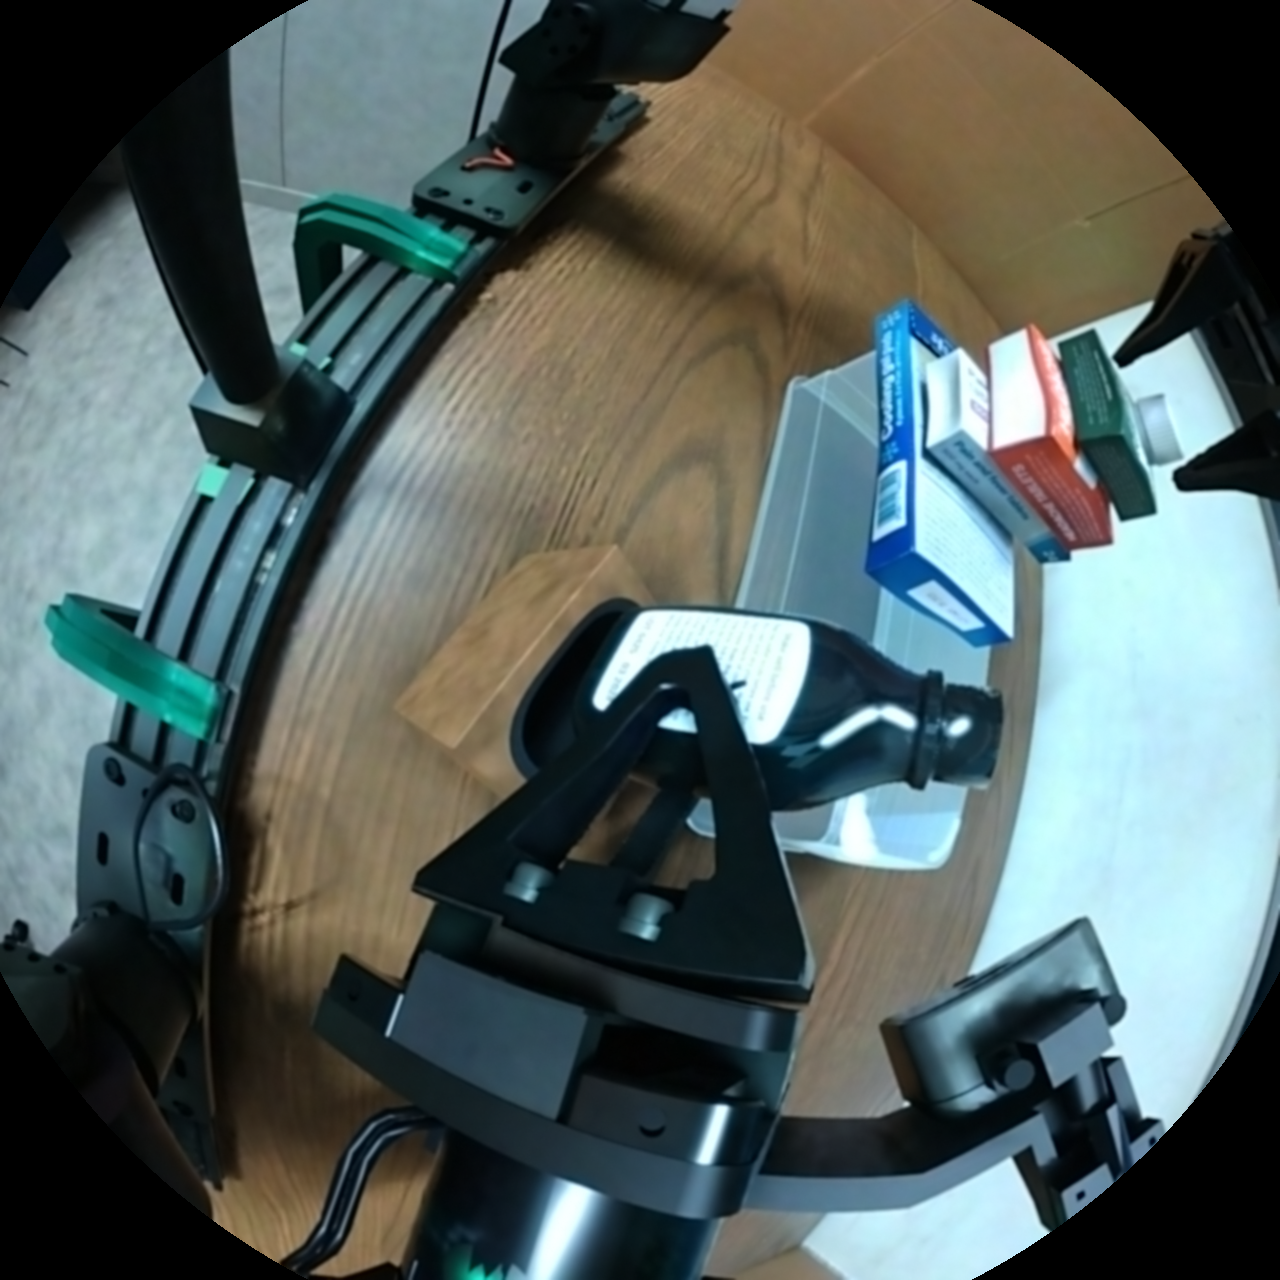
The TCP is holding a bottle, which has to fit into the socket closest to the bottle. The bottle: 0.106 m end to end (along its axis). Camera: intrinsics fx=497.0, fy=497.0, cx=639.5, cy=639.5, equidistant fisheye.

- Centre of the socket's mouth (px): (593,694)
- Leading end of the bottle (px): (614,681)
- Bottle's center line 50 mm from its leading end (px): (775,708)
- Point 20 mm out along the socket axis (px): (638,705)
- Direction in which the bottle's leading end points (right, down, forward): [-0.85, -0.10, 0.51]
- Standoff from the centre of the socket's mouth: 6.1 mm
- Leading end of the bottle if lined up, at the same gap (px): (606,697)
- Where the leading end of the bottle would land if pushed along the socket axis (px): (601,678)
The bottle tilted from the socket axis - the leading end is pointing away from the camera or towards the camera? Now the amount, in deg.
Towards, 14.7 degrees
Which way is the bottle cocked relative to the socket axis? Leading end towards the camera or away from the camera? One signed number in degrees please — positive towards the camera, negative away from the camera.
14.7
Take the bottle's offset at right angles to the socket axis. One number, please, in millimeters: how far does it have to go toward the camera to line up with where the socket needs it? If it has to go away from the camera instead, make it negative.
+1.7 mm
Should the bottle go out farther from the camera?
No
